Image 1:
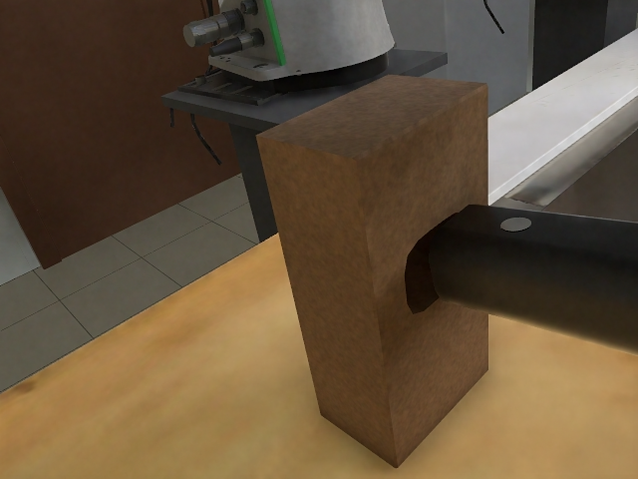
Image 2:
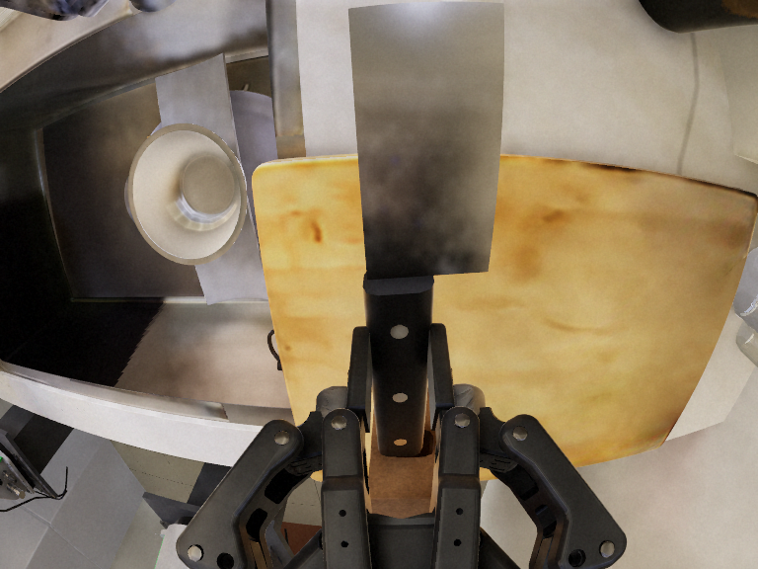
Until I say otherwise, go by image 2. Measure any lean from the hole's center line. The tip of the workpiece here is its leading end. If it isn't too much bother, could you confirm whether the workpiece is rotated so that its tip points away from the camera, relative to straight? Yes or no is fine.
Yes
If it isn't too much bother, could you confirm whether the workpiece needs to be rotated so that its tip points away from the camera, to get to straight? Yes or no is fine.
No
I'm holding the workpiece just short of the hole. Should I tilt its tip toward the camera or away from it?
Toward the camera.
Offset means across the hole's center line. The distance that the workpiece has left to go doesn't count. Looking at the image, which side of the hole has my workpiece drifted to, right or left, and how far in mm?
Left, 6.2 mm
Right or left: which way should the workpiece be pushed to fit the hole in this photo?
It should be pushed to the right.
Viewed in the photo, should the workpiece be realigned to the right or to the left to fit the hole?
Right
